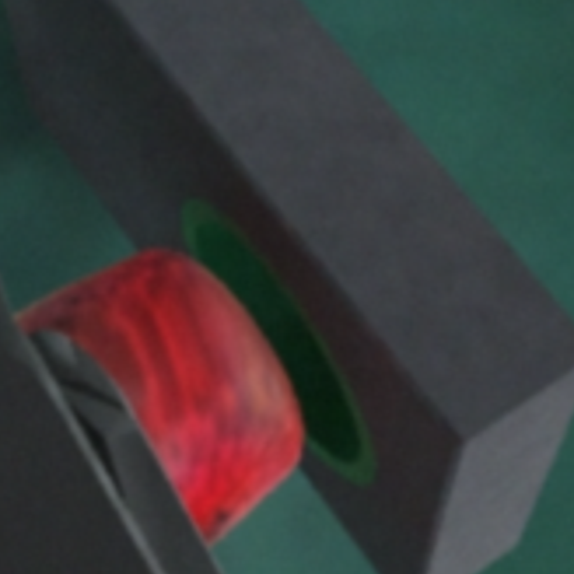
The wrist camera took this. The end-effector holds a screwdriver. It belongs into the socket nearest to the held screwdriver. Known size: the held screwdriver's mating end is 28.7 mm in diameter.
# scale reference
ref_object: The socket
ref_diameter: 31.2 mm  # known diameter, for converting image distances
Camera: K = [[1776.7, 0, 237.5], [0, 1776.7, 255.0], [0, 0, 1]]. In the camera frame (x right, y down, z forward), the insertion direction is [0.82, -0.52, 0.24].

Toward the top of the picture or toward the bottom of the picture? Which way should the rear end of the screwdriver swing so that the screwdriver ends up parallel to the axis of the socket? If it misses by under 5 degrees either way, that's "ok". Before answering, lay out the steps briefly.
Leading end at (234, 348)
10 mm back along its center line: (154, 402)
If it were straight, that would be at (151, 401)
The difference has a component of 2.4 px toward the bottom of the picture
At about 10.07 px/mm, that's 2.4 / 10.07 = 0.2 mm
Its rear end leans asin(0.2 / 10) = 1° that way, so its leading end points toward the top of the picture
Answer: ok
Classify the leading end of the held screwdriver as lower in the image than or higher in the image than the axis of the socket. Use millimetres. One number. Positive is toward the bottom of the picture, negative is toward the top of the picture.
-1.8
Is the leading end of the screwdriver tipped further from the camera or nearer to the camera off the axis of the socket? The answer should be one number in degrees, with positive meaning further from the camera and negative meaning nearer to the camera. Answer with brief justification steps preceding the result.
Leading end at (234, 348)
10 mm back along its center line: (154, 402)
If it were straight, that would be at (151, 401)
The difference has a component of 1.4 px nearer to the camera
At about 1.59 px/mm, that's 1.4 / 1.59 = 0.9 mm
Its rear end leans asin(0.9 / 10) = 5° that way, so its leading end points further from the camera
Answer: 5
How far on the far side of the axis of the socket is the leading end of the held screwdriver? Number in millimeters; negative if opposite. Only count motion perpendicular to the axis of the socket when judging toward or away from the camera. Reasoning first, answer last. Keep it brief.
Leading end at (234, 348), socket at (275, 342)
Gap along the axis ≈ 7.4 mm
Pushed straight in, it lands at (294, 310)
Its miss has a component of 33.2 px nearer to the camera
Scale that way ≈ 2.27 px/mm
Offset = 33.2 / 2.27 = 14.6 mm
Answer: -14.6
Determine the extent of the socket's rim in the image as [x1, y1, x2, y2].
[195, 221, 360, 463]
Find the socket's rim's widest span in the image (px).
284 px
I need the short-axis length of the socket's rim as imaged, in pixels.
66 px
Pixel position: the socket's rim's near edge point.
(305, 324)
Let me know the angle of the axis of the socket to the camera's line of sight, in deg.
77 degrees
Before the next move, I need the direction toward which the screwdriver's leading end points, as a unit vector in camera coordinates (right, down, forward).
[0.79, -0.52, 0.32]
